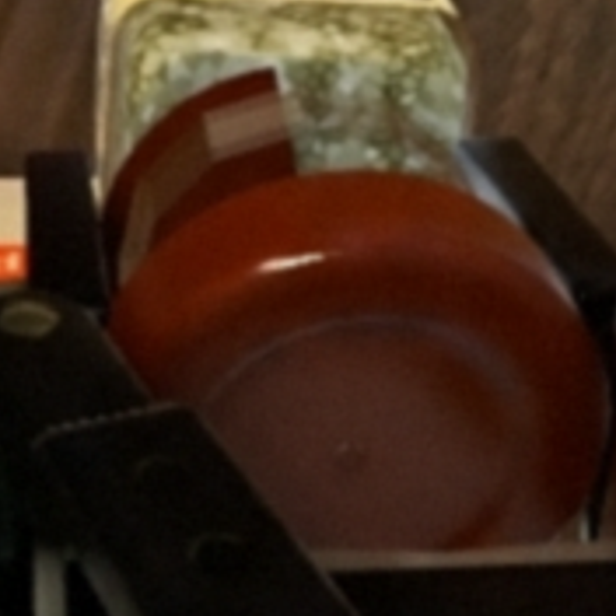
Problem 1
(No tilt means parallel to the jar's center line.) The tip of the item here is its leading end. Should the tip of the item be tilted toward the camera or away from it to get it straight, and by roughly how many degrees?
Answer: Away from the camera, 3°
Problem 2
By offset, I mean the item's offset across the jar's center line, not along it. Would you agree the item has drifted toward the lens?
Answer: Yes
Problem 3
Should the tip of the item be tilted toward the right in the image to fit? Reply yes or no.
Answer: yes
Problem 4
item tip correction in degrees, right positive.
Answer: 2
